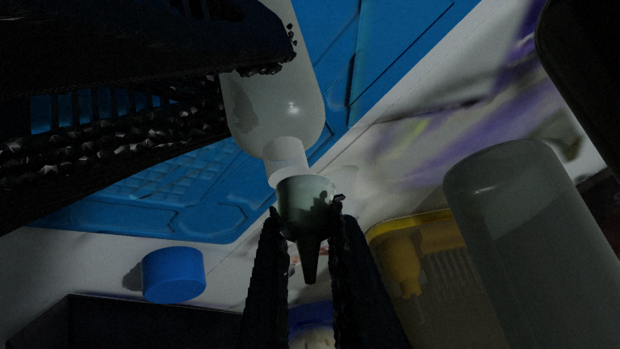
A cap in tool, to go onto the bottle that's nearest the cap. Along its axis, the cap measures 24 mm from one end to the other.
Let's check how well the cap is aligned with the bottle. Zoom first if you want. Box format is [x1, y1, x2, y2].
[220, 140, 410, 330]
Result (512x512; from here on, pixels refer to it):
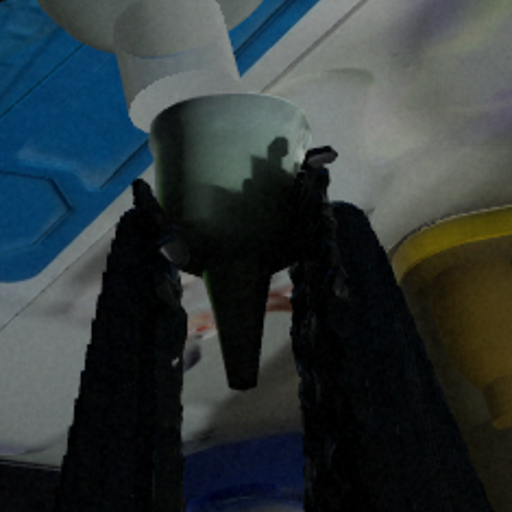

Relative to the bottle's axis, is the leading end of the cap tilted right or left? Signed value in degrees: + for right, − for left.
10

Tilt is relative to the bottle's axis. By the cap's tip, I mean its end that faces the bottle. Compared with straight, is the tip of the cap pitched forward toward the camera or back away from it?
The tip is pitched forward toward the camera.

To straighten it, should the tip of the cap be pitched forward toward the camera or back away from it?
The tip should be pitched back away from the camera.

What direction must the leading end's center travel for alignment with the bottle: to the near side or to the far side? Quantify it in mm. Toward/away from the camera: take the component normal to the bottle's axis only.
0 mm
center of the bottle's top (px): [186, 104]
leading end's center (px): [229, 128]
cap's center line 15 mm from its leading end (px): [238, 285]
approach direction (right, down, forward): [-0.22, -0.82, 0.53]
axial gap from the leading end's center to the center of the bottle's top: 4 mm
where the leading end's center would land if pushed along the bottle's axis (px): [220, 93]
